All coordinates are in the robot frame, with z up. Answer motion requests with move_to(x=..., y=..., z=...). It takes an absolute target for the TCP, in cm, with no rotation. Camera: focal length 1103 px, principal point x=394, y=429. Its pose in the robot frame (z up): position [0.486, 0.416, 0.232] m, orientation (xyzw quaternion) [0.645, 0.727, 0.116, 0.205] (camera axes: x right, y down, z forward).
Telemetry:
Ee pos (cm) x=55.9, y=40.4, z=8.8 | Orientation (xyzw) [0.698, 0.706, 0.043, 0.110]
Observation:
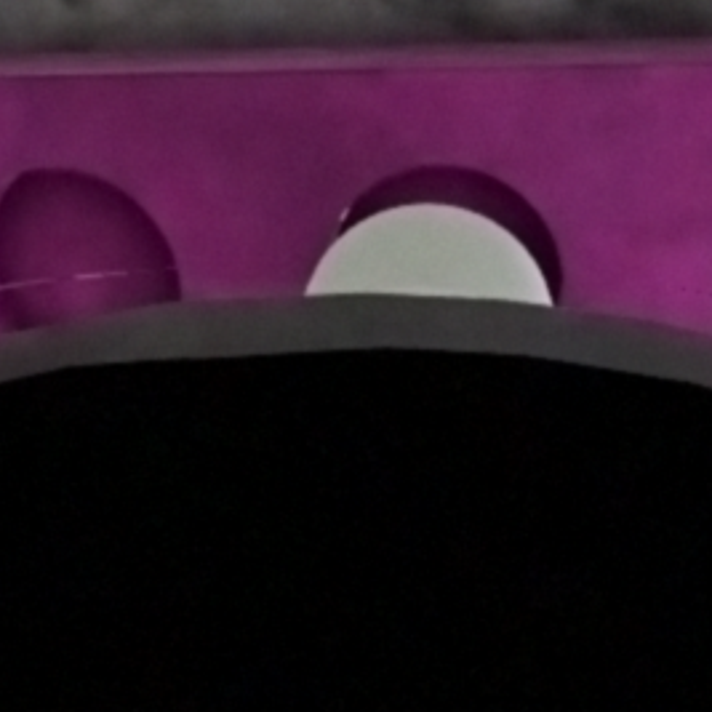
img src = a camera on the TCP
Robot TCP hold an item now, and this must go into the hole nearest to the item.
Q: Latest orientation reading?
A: [0.698, 0.706, 0.043, 0.110]

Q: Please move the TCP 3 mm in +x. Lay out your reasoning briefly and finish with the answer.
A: Now at x=55.9, y=40.4, z=8.8
Move by x=0.3, y=0.0, z=0.0
x: 55.9 + 0.3 = 56.2
y: 40.4 + 0.0 = 40.4
z: 8.8 + 0.0 = 8.8
Answer: move_to(x=56.2, y=40.4, z=8.8)

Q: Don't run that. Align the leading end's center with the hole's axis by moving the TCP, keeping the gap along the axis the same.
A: move_to(x=55.7, y=40.4, z=8.8)
